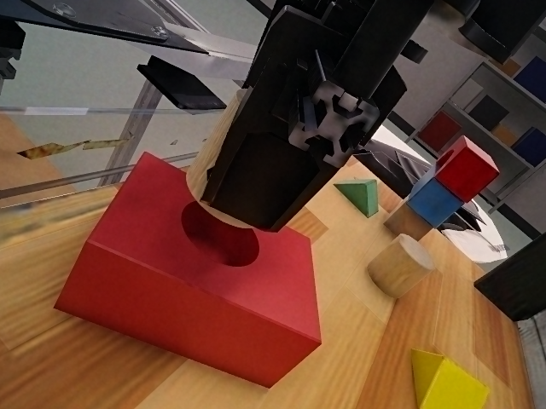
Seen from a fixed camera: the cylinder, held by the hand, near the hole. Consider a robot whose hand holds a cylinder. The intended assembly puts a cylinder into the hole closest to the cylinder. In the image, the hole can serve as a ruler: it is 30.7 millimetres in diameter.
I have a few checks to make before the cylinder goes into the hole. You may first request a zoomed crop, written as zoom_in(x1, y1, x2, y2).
zoom_in(80, 100, 290, 310)
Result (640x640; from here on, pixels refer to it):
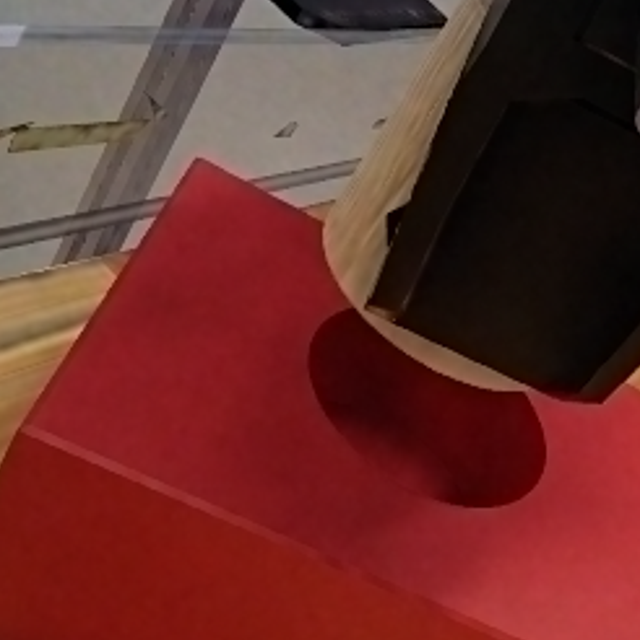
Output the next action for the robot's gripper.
Shift the cylinder 5.5 mm to the right and 7.7 mm away from the viewer. Then slide it straight in.
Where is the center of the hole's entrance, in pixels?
[432, 400]
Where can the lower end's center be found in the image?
[448, 290]
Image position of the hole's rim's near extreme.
[383, 473]
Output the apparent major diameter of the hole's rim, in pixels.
268 px
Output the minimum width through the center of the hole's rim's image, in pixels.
159 px
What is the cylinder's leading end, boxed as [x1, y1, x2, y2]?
[320, 197, 563, 394]
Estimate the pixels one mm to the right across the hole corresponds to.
8.7
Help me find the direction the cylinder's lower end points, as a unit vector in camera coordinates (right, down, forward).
[-0.55, 0.69, 0.46]
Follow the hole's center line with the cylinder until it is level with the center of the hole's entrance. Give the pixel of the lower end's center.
[367, 406]
